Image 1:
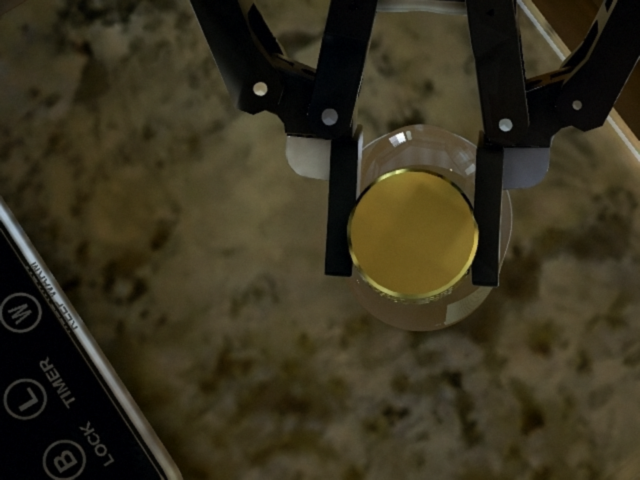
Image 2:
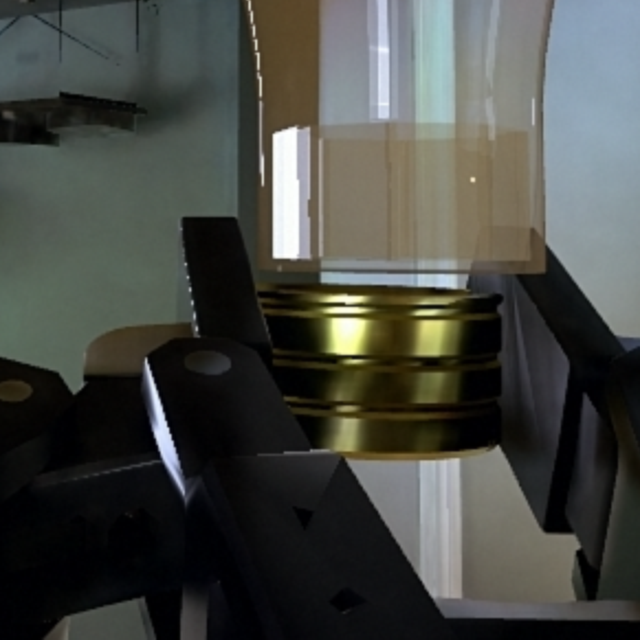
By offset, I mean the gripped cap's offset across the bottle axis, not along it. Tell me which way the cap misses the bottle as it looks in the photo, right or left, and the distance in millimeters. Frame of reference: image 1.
Left, 1.9 millimeters
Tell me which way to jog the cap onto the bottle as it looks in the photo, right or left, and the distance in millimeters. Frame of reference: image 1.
Right, 1.9 millimeters
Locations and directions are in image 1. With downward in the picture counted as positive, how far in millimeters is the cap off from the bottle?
+16.1 mm
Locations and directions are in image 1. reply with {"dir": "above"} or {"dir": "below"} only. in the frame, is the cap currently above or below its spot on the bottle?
{"dir": "below"}
